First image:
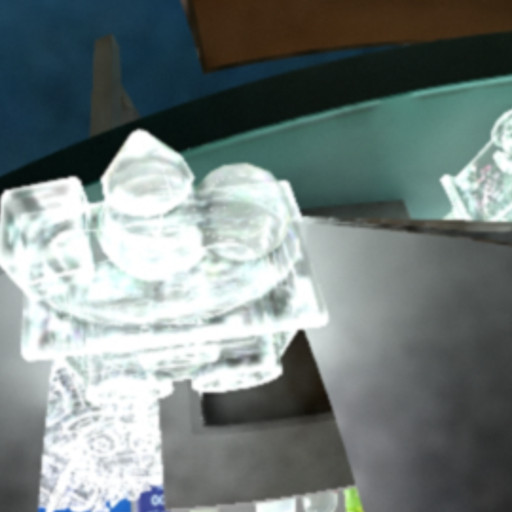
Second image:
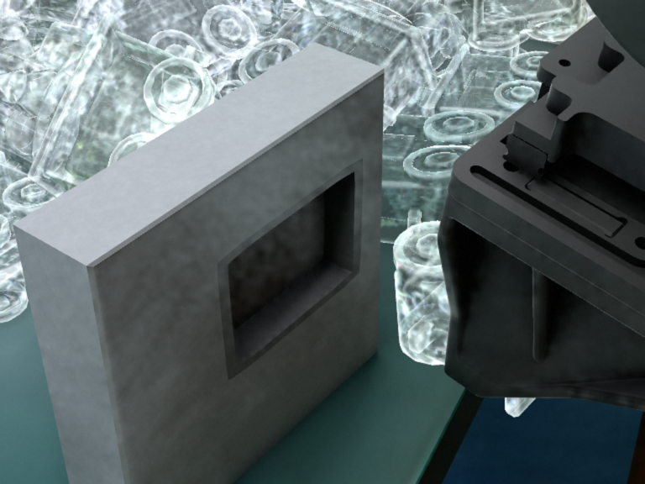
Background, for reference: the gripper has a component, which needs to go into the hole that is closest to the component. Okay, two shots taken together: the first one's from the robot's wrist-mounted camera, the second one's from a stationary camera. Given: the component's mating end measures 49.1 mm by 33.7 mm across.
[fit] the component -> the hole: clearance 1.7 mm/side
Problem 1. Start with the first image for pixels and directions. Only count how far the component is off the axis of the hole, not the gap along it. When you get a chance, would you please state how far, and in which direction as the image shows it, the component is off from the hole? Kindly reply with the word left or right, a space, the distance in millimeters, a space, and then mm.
left 30.0 mm
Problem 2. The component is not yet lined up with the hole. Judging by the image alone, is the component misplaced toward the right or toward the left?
Toward the left
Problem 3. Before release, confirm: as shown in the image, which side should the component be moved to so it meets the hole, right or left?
Right
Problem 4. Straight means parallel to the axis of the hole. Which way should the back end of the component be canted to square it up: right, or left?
It should be canted left.
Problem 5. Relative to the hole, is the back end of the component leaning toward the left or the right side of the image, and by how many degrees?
Toward the right side, 2 degrees
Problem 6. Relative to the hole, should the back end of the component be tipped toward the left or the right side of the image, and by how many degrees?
Toward the left side, 2 degrees
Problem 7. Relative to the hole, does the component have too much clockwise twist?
No.
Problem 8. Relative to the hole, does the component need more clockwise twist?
Yes.
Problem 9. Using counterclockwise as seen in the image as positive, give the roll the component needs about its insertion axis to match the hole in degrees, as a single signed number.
-2
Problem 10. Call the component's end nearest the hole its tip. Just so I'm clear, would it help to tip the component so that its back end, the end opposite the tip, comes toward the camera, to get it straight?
No
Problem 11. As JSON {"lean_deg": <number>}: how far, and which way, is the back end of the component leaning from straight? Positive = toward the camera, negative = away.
{"lean_deg": 3}
